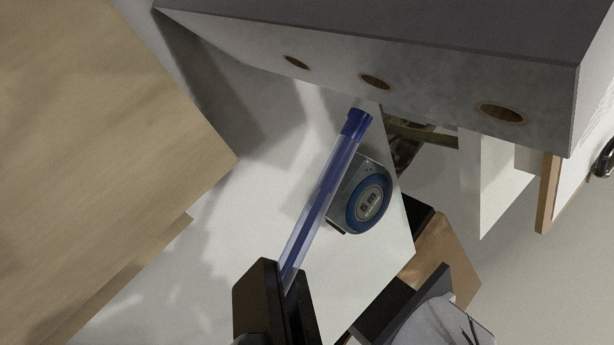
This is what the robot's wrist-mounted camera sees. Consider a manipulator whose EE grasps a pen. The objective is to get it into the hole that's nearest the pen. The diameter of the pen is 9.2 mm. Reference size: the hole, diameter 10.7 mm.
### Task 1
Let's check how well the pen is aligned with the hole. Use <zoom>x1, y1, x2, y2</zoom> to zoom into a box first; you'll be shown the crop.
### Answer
<zoom>300, 60, 450, 210</zoom>
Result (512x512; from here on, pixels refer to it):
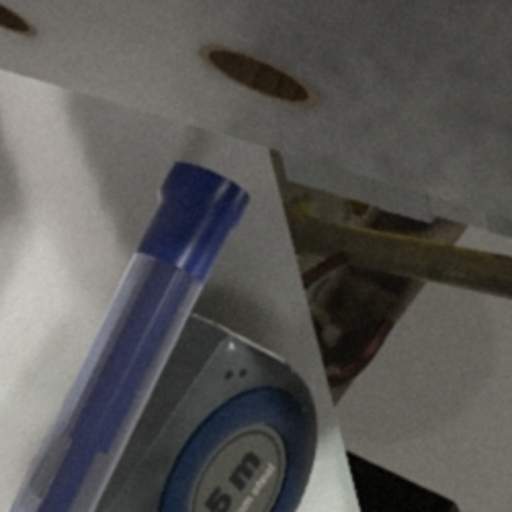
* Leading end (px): x=211, y=181
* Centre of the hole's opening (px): x=258, y=76
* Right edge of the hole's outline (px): x=308, y=99
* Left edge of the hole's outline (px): x=208, y=54
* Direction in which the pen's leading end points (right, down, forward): [0.43, -0.90, -0.01]
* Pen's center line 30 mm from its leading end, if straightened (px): x=85, y=443
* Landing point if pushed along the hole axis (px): x=255, y=88

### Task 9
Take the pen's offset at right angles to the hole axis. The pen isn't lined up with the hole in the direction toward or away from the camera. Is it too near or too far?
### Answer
Too far
